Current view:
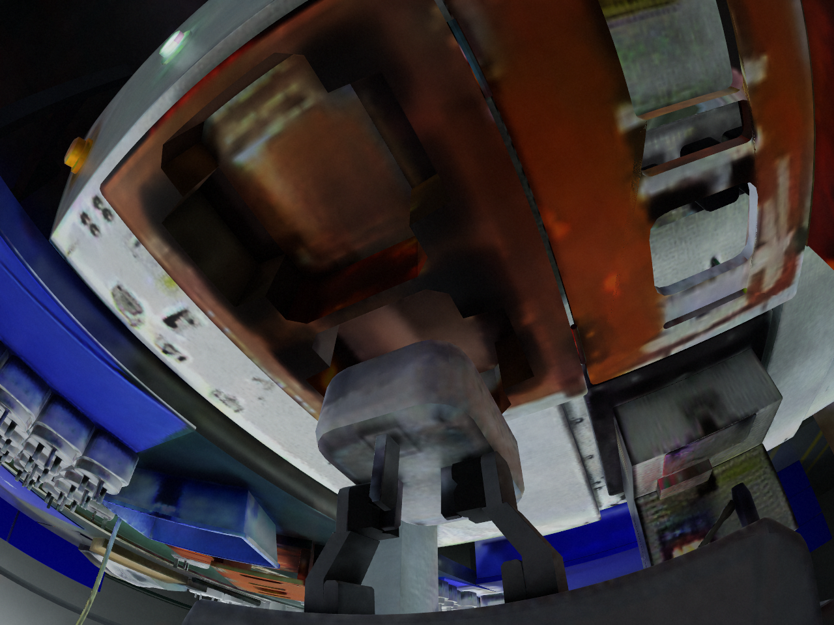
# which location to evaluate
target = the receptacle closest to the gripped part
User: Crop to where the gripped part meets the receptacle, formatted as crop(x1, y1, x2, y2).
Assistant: crop(270, 135, 760, 625)
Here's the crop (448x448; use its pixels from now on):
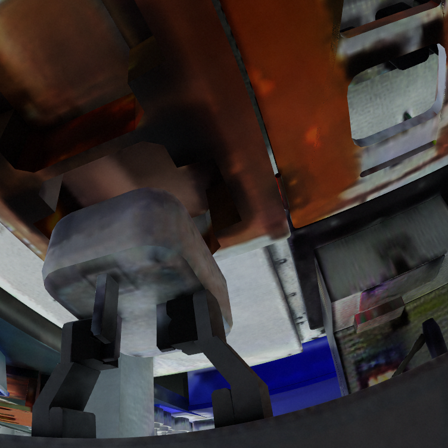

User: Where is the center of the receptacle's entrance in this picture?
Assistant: [137, 224]

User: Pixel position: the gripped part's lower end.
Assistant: [146, 257]

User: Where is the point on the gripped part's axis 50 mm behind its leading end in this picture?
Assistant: [144, 363]

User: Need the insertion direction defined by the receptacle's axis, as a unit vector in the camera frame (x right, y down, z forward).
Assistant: [0.01, -0.64, 0.77]

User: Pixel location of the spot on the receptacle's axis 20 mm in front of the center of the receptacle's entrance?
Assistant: [136, 258]

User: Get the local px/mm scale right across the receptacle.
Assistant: 2.1

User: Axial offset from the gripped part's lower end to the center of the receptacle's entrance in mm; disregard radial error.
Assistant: 19.9 mm

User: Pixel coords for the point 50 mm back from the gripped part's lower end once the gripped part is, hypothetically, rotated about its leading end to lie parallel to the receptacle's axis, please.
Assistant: [148, 367]

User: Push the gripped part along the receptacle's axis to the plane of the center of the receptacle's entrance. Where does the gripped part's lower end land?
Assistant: [145, 223]

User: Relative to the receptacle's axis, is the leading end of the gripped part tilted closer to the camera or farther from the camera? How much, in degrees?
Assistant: farther, 5 deg

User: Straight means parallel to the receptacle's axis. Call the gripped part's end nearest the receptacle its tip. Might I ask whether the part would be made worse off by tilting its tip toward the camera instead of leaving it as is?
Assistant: No

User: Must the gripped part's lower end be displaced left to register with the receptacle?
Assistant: yes

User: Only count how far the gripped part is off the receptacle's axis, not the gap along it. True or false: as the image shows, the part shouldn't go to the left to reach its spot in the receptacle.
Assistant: False

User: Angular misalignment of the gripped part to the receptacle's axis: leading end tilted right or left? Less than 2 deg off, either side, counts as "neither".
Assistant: neither

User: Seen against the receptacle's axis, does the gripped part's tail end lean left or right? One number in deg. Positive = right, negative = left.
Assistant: -1

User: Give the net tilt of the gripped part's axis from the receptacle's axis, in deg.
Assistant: 5 deg
